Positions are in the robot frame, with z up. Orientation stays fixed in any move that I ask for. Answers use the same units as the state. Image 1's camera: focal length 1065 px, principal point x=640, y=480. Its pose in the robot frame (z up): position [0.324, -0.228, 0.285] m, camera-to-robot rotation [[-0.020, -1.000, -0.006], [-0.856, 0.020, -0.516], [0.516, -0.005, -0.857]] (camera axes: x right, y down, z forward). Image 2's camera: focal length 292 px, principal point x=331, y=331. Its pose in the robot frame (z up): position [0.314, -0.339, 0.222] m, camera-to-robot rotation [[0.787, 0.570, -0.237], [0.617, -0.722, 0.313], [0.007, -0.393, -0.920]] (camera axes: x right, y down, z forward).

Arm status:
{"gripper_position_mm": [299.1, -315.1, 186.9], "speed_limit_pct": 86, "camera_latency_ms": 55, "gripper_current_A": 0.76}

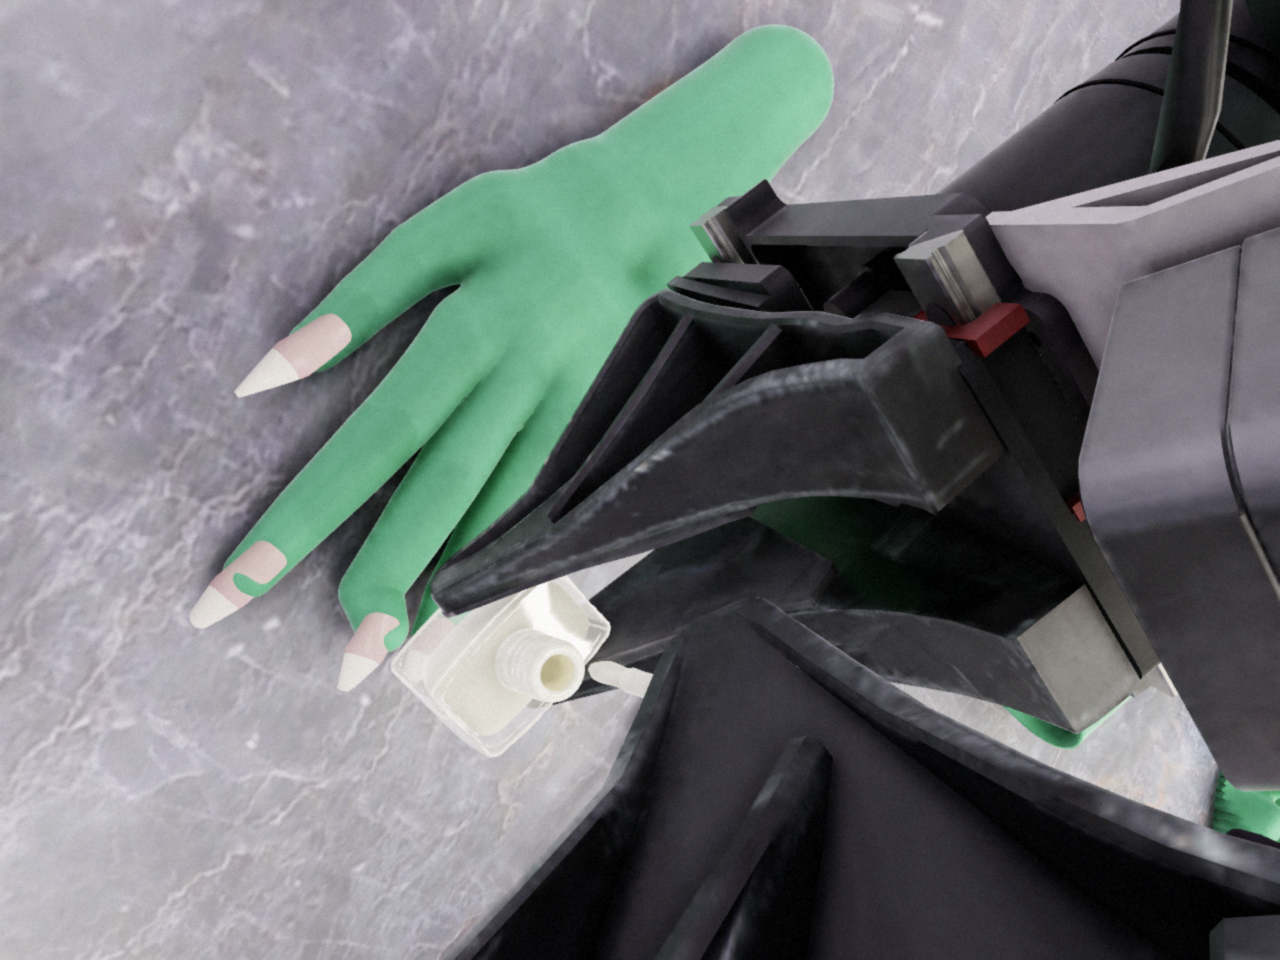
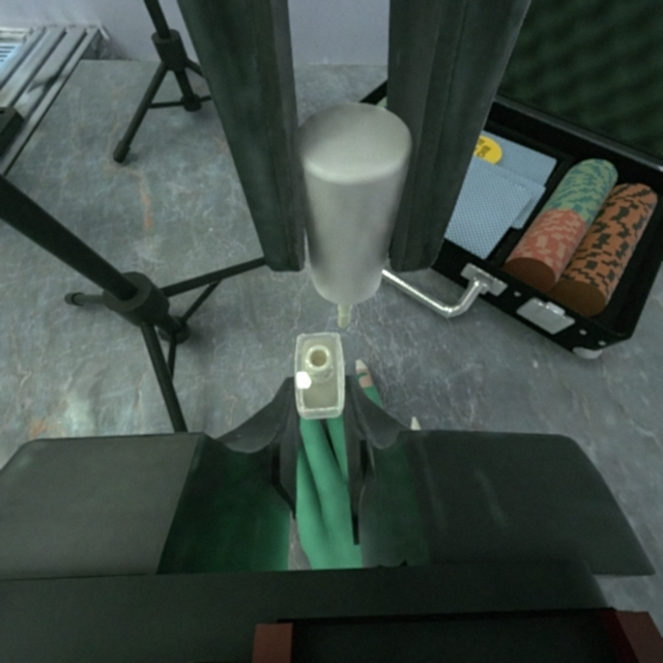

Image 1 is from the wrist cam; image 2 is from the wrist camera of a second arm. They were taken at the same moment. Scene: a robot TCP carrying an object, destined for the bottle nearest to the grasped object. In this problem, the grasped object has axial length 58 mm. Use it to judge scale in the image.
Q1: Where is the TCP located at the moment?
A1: [299.1, -315.1, 186.9]
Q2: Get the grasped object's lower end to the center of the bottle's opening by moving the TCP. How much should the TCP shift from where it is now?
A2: [-5.5, -7.0, -26.8]
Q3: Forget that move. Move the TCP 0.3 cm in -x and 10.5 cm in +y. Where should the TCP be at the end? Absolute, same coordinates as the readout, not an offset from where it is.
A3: [296.1, -210.1, 186.9]
